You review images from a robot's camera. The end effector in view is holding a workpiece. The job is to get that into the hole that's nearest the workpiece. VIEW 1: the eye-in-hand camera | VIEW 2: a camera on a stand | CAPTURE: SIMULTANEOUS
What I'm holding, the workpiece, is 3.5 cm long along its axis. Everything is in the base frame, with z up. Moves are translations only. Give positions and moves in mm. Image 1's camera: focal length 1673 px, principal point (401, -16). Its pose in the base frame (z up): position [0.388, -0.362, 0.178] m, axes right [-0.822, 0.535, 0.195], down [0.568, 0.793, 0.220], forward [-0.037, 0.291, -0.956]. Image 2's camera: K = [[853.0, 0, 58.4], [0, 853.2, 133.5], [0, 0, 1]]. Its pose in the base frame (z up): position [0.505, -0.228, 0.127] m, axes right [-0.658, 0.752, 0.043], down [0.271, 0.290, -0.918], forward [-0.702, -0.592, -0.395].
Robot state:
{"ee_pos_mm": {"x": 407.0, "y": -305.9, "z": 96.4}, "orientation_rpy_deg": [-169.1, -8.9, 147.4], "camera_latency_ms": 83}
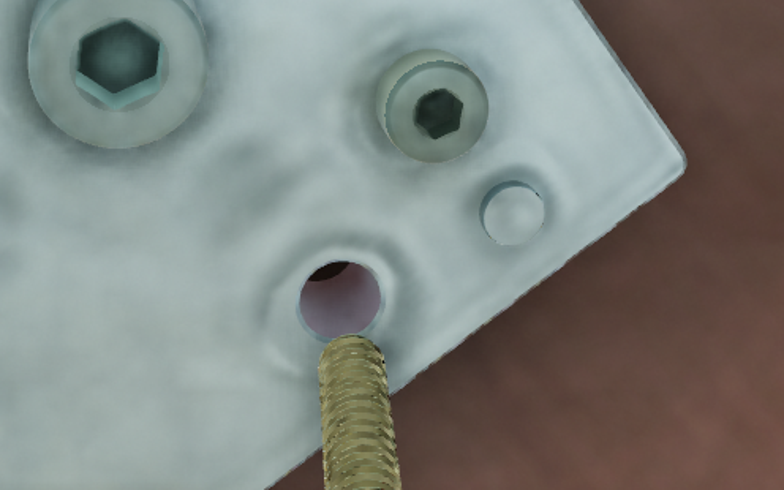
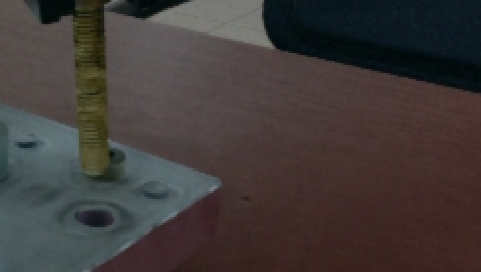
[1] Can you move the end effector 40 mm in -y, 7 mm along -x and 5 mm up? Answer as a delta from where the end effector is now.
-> {"x": -7.0, "y": -40.0, "z": 5.0}
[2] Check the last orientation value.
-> [-169.1, -8.9, 147.4]
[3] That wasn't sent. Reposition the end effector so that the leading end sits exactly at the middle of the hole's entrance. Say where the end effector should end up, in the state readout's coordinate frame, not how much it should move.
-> {"x": 406.2, "y": -305.8, "z": 87.2}
